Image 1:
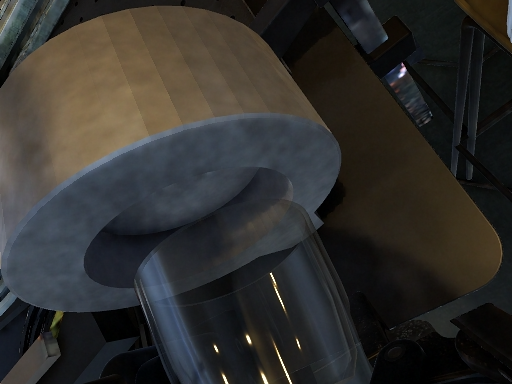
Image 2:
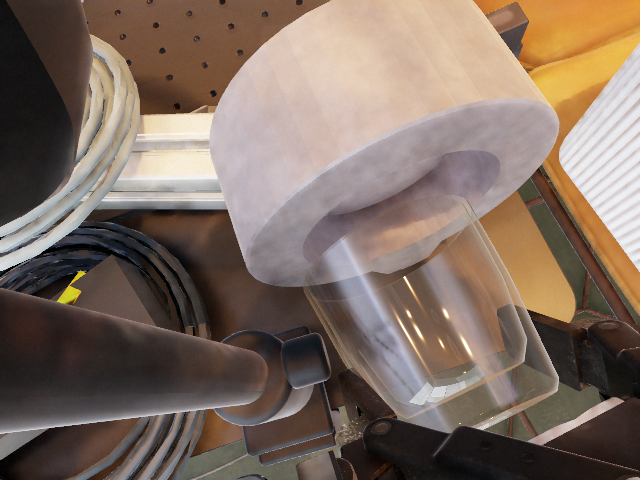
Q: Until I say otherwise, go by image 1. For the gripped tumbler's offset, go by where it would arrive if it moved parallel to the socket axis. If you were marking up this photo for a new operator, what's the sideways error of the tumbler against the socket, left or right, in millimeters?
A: Right, 7 mm

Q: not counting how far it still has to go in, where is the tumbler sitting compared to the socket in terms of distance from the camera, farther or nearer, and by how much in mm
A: farther, 22 mm

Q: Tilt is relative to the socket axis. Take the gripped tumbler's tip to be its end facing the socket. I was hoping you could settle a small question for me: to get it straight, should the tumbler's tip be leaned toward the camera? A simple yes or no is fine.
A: Yes

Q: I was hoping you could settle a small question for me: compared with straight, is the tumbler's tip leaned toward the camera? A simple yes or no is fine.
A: No

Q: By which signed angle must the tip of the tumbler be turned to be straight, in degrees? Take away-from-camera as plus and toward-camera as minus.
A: -7°
